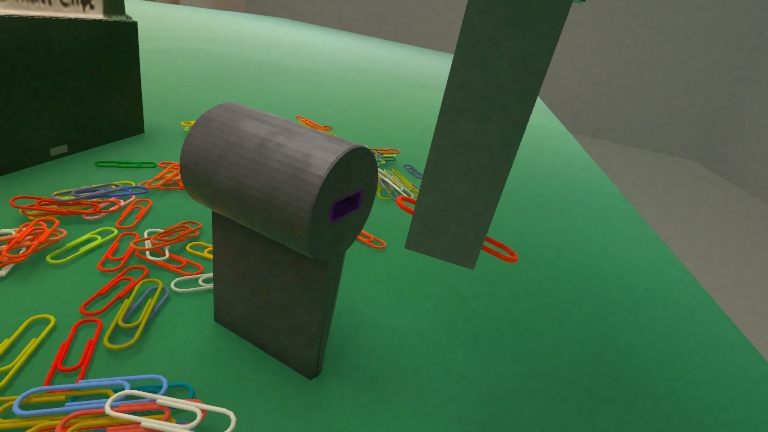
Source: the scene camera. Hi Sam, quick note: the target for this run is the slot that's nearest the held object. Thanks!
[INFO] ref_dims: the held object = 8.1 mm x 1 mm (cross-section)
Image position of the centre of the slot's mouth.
[346, 205]
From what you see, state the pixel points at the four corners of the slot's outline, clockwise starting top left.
[334, 203], [360, 191], [358, 207], [331, 220]
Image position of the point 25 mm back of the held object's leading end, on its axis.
[506, 252]
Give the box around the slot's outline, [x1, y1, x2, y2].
[331, 191, 360, 220]
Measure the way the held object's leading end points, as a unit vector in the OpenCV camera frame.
[-0.89, -0.44, 0.06]
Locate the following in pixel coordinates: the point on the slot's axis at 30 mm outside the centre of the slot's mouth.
[466, 254]
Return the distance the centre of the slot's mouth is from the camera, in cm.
9.9 cm
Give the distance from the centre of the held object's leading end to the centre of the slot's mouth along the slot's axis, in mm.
13.6 mm
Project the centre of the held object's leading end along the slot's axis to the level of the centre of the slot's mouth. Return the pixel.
[341, 177]
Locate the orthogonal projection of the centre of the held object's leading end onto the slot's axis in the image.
[397, 226]
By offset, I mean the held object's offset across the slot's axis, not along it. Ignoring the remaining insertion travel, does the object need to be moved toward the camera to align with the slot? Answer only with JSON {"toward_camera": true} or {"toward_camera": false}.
{"toward_camera": false}
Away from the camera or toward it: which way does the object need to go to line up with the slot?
away
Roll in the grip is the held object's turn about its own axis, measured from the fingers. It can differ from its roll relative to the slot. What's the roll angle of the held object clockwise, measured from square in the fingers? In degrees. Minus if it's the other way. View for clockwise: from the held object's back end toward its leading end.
7.2
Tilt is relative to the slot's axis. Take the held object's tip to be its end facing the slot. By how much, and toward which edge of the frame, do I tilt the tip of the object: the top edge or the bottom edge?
4.8° toward the bottom edge
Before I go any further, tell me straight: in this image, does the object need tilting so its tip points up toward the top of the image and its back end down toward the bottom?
No
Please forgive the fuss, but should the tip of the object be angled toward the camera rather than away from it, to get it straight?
No
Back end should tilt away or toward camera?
toward
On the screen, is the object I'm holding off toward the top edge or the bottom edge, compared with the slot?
top
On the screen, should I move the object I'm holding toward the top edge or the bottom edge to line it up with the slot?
bottom
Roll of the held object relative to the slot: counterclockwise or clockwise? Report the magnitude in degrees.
clockwise, 6.4 degrees
